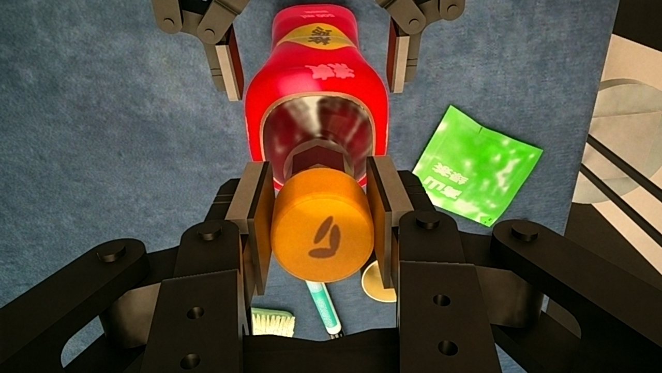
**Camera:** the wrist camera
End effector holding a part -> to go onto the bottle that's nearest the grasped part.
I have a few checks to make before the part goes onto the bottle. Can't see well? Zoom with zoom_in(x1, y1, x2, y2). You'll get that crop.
zoom_in(220, 120, 400, 300)
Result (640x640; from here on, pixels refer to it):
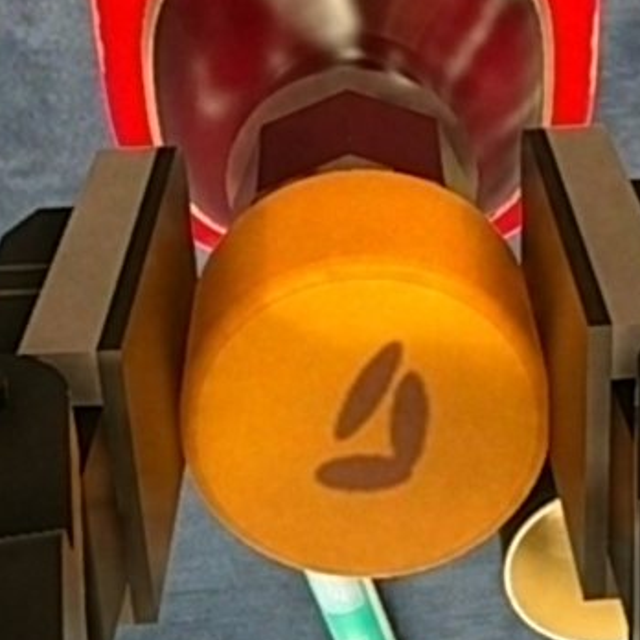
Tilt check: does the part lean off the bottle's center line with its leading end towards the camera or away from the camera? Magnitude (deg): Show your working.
If it were straight, the part would be seen about 34° from end-on
It's seen about 28° from end-on
Its rear end leans 34 - 28 = 6° towards the camera, so its leading end points away from the camera
So: Away, 6°
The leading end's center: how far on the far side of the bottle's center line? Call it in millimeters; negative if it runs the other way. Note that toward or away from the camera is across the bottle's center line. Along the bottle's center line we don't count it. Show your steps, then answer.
Leading end at (361, 325), bottle at (354, 269)
Gap along the axis ≈ 12.7 mm
Pushed straight on, it lands at (359, 250)
Its miss has a component of 18.4 px towards the camera
Scale that way ≈ 8.79 px/mm
Offset = 18.4 / 8.79 = 2.1 mm
So: -2.1
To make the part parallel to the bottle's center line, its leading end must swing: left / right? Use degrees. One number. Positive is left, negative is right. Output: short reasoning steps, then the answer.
Leading end at (361, 325)
10 mm back along its center line: (364, 382)
If it were straight, that would be at (364, 392)
The difference has a component of 0.9 px right
At about 11.92 px/mm, that's 0.9 / 11.92 = 0.1 mm
Its rear end leans asin(0.1 / 10) = 1° that way, so its leading end points left
So: -1
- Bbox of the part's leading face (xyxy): [191, 168, 530, 468]
